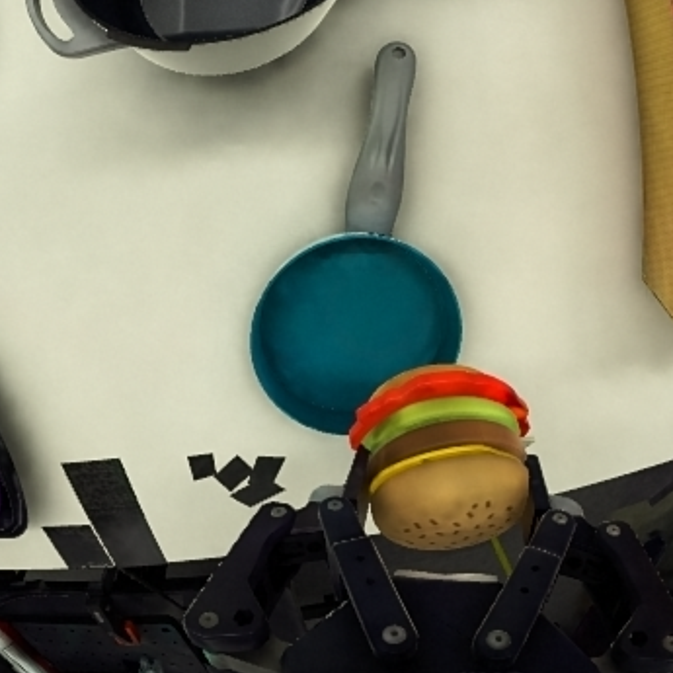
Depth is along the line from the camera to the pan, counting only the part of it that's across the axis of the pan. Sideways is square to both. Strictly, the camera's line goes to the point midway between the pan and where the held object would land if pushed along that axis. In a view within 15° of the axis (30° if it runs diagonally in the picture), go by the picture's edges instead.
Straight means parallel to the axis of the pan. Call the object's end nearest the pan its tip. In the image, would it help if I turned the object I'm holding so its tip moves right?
No
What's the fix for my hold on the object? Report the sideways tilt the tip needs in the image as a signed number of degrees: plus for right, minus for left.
-14°
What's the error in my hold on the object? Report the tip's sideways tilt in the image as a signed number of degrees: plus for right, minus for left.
14°
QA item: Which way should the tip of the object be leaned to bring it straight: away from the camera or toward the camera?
The tip should be leaned 21° away from the camera.
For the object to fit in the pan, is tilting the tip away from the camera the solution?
Yes
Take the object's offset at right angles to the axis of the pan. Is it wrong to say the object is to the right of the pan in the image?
No
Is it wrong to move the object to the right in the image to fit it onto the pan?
Yes
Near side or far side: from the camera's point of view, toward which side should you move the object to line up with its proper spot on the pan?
Near side
